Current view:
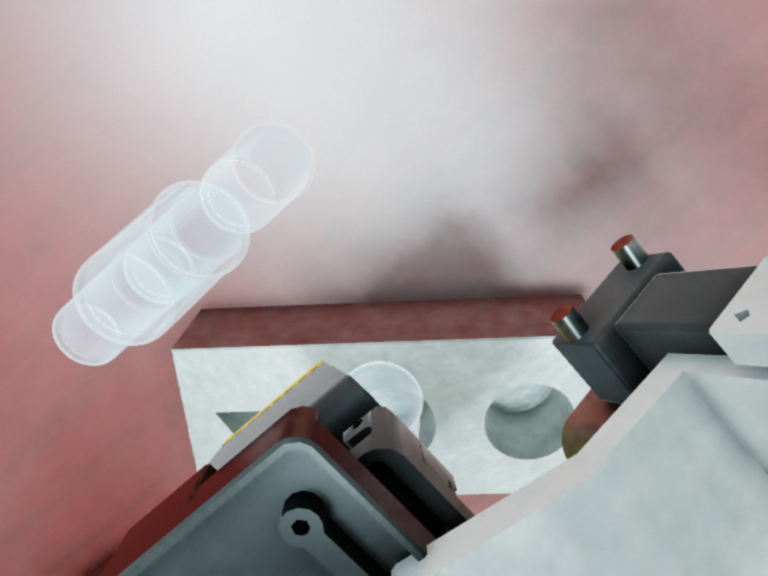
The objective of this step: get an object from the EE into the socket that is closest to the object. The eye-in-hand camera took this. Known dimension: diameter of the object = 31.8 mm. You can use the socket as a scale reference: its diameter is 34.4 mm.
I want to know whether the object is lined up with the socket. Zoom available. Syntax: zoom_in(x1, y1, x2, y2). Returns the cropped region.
zoom_in(260, 260, 510, 510)
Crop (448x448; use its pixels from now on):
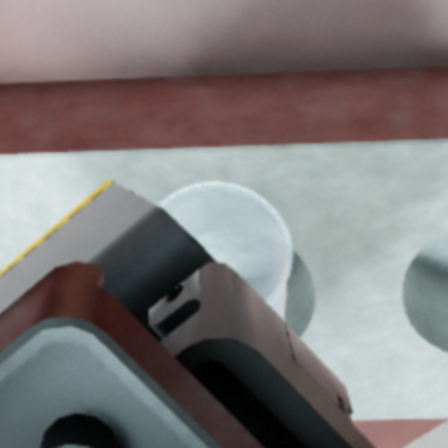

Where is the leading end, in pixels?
x=215, y=253

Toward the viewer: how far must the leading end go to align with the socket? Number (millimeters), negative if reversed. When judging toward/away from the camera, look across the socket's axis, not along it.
-14

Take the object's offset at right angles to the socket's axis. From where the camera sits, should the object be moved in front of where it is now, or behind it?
behind

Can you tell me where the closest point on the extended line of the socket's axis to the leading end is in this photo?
x=234, y=312

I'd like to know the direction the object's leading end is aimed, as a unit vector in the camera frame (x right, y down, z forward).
[0.03, -0.24, 0.97]

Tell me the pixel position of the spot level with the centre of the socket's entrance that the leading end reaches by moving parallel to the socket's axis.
x=216, y=240

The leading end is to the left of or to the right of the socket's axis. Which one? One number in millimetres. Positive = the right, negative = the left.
-5

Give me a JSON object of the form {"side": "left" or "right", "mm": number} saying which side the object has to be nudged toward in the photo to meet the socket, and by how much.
{"side": "right", "mm": 5}

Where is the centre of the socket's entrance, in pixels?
x=235, y=298

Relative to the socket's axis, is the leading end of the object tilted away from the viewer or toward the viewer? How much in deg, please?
Away, 8°

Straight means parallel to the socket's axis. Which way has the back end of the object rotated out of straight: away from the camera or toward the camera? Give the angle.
Toward the camera, 8°
